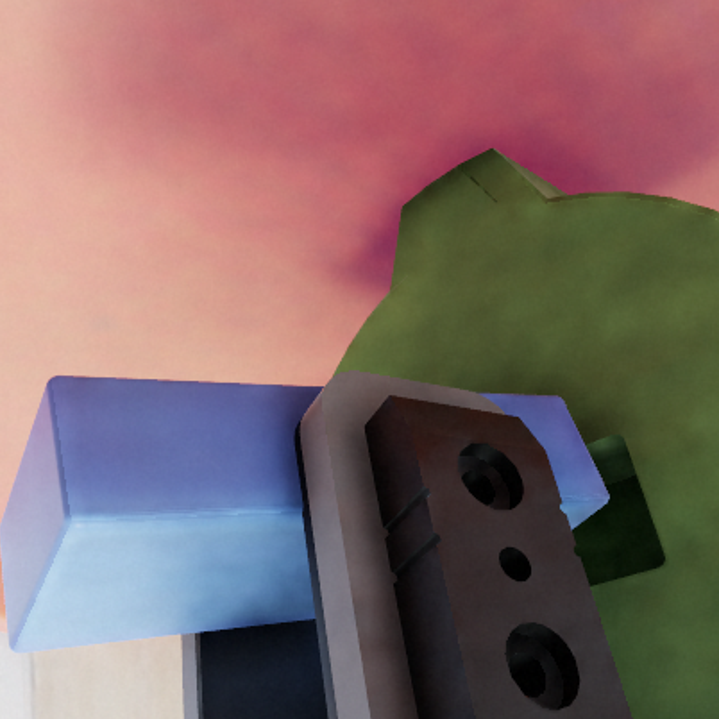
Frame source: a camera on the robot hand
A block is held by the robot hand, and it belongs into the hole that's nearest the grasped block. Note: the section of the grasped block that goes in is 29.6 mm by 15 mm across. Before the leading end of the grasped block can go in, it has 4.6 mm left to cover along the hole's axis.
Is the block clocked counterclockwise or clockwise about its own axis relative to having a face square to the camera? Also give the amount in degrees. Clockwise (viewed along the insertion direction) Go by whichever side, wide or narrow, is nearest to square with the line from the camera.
26° counterclockwise
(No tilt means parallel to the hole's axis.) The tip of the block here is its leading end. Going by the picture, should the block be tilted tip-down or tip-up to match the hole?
tip-down
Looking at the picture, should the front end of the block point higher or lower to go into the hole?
lower
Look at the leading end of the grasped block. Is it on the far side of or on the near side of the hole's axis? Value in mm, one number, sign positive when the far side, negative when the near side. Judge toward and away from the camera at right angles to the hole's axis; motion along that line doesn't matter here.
-0.2
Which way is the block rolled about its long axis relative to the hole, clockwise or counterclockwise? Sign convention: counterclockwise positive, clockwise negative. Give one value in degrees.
11
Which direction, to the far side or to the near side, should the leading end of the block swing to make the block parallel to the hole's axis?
far side
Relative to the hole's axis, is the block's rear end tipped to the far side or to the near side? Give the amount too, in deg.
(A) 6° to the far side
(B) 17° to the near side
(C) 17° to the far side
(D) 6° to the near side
C
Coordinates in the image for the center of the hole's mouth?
(536, 531)
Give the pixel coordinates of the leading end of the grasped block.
(520, 502)
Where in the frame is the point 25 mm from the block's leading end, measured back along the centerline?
(354, 510)
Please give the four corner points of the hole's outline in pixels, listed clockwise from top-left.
(430, 504), (624, 430), (667, 565), (457, 622)
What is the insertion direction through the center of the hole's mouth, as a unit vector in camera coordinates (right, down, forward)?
[0.66, 0.15, 0.73]
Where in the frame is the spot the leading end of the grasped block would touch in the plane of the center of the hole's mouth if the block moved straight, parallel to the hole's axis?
(538, 504)
